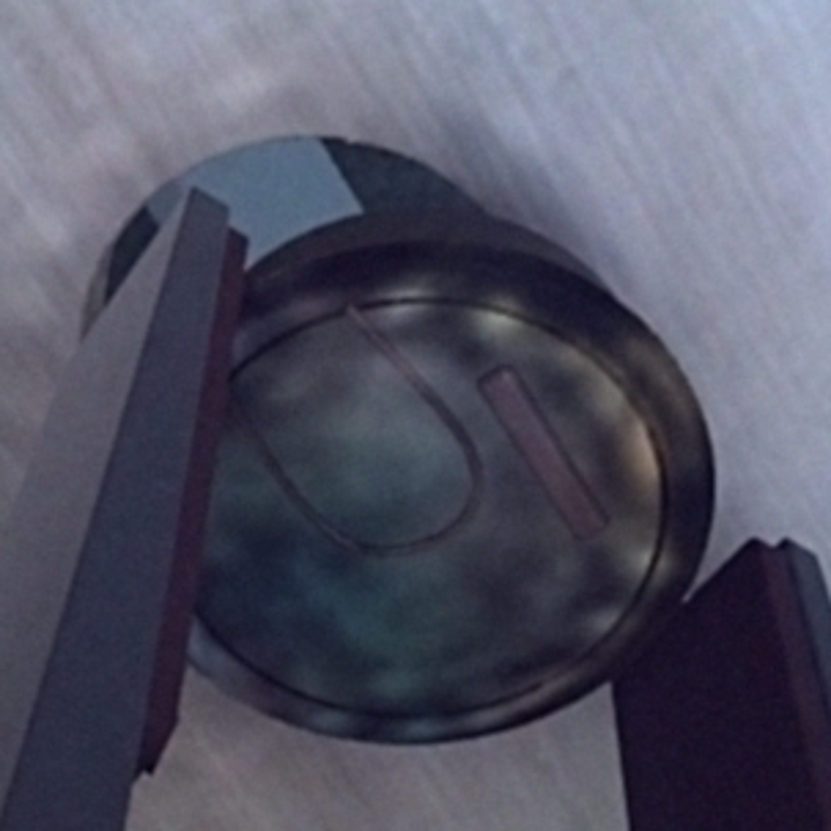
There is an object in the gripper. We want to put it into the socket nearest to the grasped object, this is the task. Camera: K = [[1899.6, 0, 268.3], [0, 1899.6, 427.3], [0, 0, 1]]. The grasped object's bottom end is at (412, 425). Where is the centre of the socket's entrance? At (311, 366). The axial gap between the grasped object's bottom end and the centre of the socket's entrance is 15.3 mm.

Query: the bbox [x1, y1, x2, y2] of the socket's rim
[82, 140, 543, 571]

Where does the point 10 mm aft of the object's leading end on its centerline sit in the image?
(419, 485)

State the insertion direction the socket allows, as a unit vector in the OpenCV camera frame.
[0.07, -0.39, 0.92]

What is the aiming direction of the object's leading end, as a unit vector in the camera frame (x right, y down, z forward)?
[0.01, -0.51, 0.86]

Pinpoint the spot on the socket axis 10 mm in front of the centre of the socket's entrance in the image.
(306, 406)

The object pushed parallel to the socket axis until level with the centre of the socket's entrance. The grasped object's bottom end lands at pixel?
(412, 362)

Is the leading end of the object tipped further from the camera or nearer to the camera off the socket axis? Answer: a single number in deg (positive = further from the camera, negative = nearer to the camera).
-7

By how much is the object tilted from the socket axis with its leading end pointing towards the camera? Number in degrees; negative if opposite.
7

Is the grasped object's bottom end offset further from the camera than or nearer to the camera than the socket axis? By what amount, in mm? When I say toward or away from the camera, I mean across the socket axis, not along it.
1.0 mm nearer

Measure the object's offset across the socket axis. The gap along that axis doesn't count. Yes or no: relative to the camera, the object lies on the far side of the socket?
No

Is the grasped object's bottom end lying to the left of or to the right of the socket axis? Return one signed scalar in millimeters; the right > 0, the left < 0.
9.6

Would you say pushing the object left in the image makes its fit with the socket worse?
No

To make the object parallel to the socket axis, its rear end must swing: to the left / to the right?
Left

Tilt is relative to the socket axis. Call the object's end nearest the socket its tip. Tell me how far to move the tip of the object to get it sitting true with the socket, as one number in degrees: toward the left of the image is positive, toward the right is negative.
-3°

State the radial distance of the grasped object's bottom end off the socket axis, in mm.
9.7
